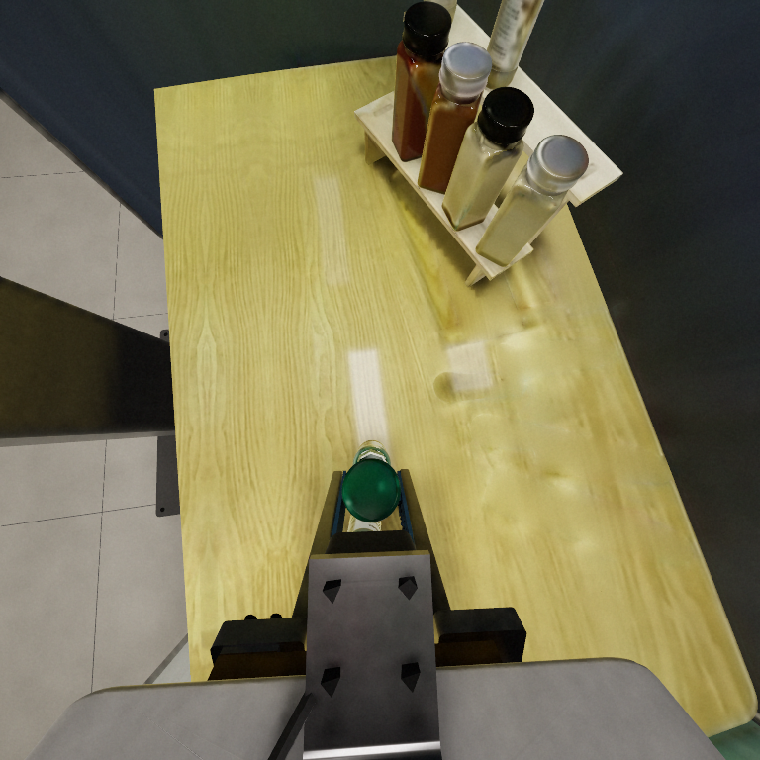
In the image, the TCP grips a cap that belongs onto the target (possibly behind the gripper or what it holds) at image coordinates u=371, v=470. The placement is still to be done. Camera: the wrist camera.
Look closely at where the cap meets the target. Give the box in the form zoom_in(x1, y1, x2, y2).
zoom_in(320, 430, 430, 540)
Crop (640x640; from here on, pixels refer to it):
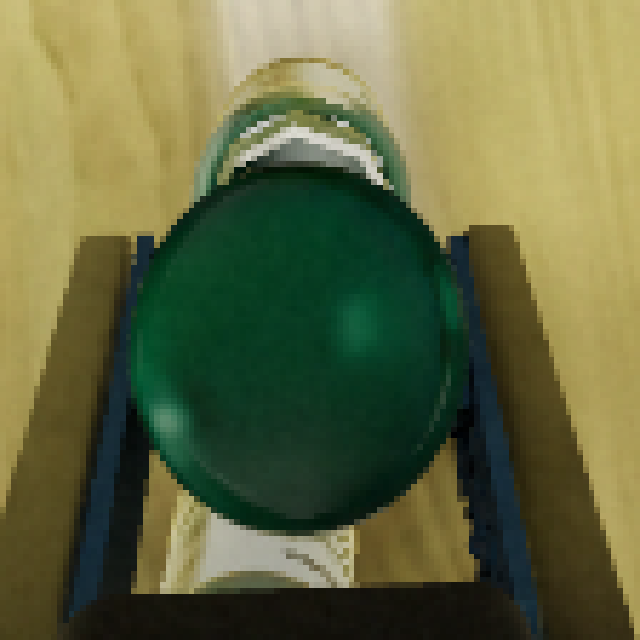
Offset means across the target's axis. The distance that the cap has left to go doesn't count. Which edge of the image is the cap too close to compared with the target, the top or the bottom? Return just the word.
bottom
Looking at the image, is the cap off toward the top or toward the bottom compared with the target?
It's off toward the bottom of the image.
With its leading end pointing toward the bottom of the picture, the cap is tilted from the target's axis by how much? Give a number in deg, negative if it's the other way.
22.7
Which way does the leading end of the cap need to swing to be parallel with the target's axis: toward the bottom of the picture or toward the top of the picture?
up
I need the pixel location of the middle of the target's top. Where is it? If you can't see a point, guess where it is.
[302, 231]
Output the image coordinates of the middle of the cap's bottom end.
[299, 366]
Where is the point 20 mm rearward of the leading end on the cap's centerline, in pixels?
[299, 338]
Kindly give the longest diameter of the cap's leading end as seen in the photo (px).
327 px
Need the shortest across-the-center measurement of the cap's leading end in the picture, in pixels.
295 px
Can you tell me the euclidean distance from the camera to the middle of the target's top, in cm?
21.2 cm
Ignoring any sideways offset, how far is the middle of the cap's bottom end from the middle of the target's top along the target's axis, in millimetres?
Unclear from nearly end-on: about 17 to 39 mm. A side view would settle it.
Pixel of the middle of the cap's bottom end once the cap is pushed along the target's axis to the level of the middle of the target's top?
[300, 294]
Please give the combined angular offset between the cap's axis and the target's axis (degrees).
22.7 deg
